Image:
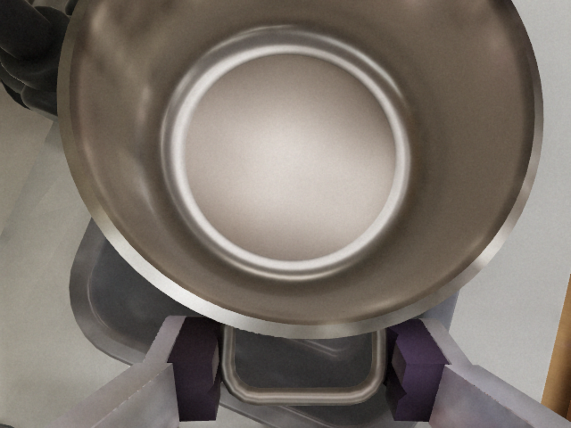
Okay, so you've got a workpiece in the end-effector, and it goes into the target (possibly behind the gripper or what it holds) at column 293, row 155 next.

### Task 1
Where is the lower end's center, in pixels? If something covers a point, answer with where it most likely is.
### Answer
(292, 154)
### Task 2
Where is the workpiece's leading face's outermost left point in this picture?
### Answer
(169, 174)
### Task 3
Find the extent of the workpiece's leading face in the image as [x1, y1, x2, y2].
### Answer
[168, 41, 408, 276]
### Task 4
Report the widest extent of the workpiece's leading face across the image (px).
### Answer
242 px
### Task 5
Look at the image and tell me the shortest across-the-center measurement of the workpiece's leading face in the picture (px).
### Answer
232 px
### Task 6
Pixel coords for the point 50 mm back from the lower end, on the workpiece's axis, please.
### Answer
(311, 95)
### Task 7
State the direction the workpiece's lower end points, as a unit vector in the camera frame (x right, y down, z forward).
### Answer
[-0.08, 0.11, 0.99]
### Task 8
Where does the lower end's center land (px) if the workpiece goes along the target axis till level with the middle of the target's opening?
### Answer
(295, 170)
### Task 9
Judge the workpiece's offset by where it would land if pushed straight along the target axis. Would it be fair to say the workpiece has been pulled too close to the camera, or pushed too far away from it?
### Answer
pulled
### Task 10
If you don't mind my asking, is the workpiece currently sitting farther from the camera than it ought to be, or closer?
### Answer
closer
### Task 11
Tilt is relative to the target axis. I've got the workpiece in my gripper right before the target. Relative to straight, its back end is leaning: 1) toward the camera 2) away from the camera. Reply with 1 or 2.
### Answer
1
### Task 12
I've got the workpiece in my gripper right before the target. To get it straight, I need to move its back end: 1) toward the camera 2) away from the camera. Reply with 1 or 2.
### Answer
2
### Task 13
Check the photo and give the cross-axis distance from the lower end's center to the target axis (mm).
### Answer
7.6 mm
